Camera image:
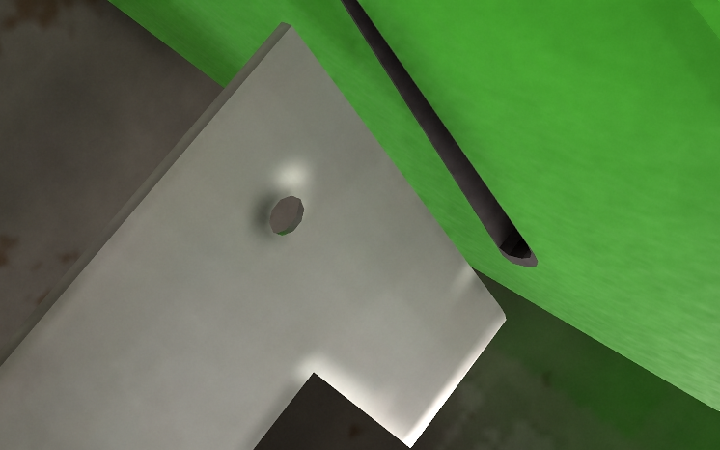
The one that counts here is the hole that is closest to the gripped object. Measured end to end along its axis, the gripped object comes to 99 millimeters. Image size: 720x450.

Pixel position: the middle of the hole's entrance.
(455, 152)

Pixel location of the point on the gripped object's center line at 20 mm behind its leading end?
(292, 392)

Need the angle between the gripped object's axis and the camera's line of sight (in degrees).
77 degrees

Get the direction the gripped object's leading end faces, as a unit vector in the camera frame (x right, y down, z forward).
[0.62, -0.77, 0.16]

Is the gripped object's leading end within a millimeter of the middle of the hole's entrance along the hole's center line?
No

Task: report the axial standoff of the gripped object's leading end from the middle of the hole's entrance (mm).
9.8 mm

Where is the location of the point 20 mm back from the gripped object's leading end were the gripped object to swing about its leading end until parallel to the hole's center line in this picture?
(294, 393)

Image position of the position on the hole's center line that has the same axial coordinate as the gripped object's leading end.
(401, 223)

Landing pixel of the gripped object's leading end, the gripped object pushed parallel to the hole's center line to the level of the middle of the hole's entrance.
(492, 135)

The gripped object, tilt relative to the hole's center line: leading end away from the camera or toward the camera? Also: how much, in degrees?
Away, 1 degree

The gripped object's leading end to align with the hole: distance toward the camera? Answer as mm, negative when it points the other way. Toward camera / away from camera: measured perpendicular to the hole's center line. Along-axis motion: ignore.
-11.6

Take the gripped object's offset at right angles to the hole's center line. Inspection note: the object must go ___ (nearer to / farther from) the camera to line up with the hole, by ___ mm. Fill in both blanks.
Farther from, 11.6 mm

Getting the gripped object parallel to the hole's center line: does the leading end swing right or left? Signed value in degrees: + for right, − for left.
-1
